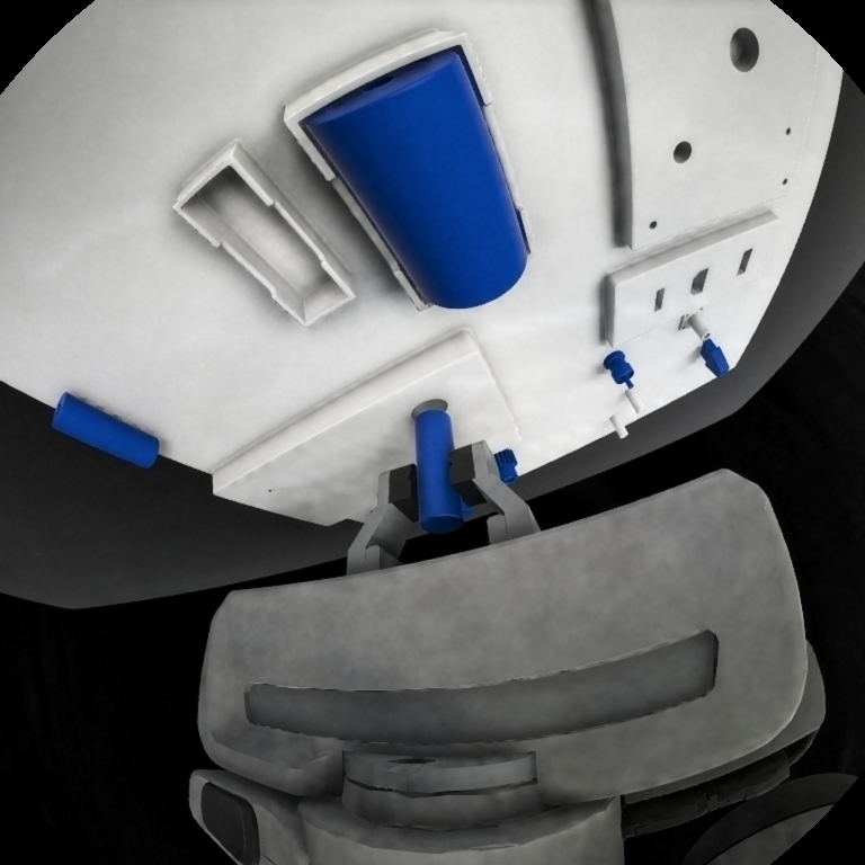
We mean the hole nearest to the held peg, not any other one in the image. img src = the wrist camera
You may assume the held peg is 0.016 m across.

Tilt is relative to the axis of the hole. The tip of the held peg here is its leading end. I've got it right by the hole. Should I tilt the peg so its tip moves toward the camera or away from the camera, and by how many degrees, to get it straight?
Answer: Tip toward the camera, 12.2°
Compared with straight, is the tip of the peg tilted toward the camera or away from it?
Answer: The tip is tilted 12.2° away from the camera.
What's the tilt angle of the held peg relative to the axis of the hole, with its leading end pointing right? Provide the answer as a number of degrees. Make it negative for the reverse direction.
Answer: 10.7
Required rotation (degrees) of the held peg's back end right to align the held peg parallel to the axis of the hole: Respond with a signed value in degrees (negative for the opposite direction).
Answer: 10.7
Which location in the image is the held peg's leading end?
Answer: [432, 421]
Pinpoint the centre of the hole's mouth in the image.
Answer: [429, 410]
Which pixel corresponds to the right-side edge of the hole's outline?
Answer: [447, 404]
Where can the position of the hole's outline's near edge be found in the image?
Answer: [426, 401]
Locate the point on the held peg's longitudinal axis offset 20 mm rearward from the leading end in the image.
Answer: [436, 459]
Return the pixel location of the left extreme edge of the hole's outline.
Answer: [411, 417]
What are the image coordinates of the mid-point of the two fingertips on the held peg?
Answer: [437, 462]
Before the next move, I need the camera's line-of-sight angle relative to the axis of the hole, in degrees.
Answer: 59.3
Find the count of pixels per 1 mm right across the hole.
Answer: 2.3
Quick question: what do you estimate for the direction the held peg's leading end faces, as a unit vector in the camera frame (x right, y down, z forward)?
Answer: [-0.07, -0.78, 0.63]
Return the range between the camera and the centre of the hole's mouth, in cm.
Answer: 16.7 cm
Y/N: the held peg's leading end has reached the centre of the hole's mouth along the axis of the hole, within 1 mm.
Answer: No
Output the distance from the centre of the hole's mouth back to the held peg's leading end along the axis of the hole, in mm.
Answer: 5.8
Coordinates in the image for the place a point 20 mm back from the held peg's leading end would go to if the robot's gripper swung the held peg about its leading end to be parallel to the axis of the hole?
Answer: [446, 461]
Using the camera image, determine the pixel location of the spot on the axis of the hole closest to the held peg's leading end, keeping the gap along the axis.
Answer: [433, 421]
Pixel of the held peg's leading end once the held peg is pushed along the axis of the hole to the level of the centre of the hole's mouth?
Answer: [428, 410]
